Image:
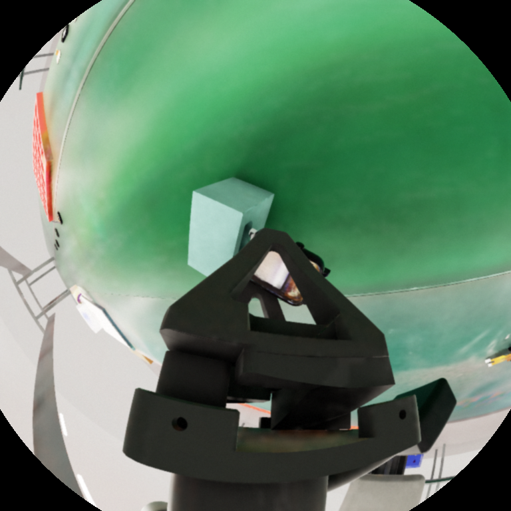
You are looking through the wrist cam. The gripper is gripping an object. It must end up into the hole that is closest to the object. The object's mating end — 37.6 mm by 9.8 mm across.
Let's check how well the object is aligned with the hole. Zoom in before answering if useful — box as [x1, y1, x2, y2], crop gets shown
[220, 170, 320, 270]
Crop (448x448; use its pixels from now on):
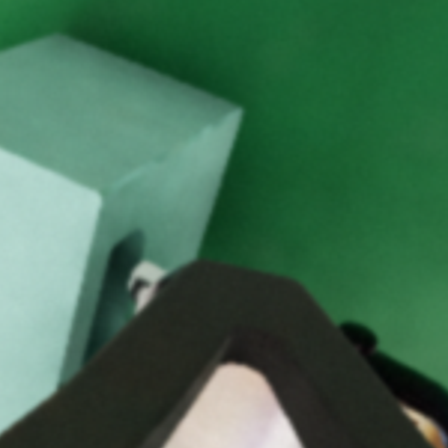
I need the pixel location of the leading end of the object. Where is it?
[109, 349]
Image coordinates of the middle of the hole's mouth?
[102, 345]
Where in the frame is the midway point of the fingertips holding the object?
[204, 387]
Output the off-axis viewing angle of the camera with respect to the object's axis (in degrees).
73
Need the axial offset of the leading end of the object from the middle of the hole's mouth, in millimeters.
3
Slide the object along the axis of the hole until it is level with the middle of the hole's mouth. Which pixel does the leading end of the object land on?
[93, 340]
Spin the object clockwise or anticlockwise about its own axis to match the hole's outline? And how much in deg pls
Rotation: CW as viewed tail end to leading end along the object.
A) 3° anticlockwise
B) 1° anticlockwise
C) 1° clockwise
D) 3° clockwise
A
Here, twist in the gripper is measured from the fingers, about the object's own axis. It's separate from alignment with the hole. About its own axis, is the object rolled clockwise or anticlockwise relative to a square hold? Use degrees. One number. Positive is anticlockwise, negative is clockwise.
-9
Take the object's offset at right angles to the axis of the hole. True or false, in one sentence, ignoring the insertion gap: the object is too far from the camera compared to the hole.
False, it is not too far from the camera.
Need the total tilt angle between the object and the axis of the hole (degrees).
1
